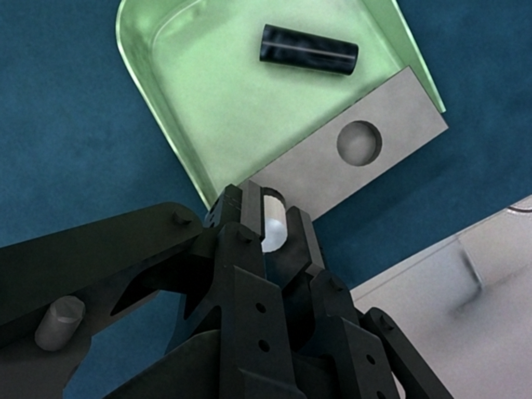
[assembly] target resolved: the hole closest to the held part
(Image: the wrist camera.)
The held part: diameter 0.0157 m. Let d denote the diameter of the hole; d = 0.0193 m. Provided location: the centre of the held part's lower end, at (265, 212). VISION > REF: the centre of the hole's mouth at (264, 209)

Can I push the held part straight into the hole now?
Not yet. Swing the held part's back end 23 degrees toward the top of the picture, pivoting on its leading end. Then push it straight in.
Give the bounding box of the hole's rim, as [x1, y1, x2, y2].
[242, 187, 287, 231]
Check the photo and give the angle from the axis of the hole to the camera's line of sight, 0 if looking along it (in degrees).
8 degrees
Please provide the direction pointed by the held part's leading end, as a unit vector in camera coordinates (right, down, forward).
[-0.01, -0.49, 0.87]
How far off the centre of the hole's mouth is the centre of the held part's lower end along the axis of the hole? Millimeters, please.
Unclear when looking along the axis: roughly 5 to 22 mm. A look from the side would settle it.
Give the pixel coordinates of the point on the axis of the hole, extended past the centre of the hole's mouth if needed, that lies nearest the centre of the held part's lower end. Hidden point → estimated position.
(264, 213)
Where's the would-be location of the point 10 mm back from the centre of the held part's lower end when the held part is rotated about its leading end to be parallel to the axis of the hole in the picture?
(265, 216)
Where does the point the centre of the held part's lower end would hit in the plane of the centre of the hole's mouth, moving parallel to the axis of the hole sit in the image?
(265, 208)
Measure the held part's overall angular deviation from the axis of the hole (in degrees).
23 degrees
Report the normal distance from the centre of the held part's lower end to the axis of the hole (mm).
0.6 mm
